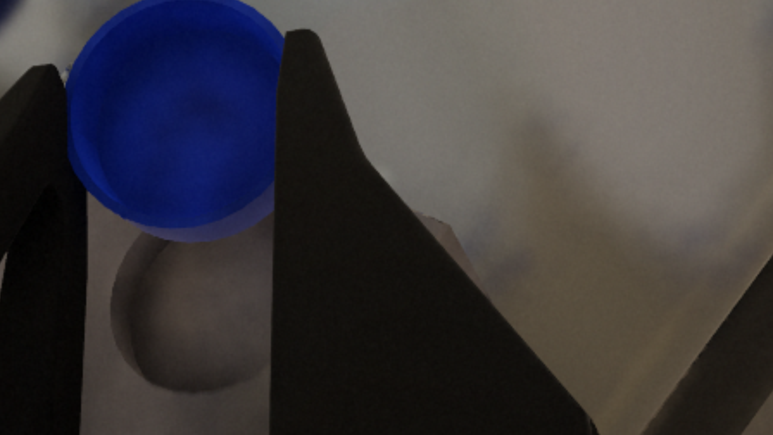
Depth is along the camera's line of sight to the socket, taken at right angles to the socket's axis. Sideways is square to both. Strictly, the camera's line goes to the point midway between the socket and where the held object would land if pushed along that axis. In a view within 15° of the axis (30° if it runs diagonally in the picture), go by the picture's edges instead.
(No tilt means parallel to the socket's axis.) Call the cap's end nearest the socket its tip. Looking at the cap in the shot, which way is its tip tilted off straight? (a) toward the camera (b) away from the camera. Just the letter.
b

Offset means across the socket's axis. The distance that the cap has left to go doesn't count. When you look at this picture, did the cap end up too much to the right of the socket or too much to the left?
right

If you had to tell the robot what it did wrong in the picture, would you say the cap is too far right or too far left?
I'd say it's too far right.
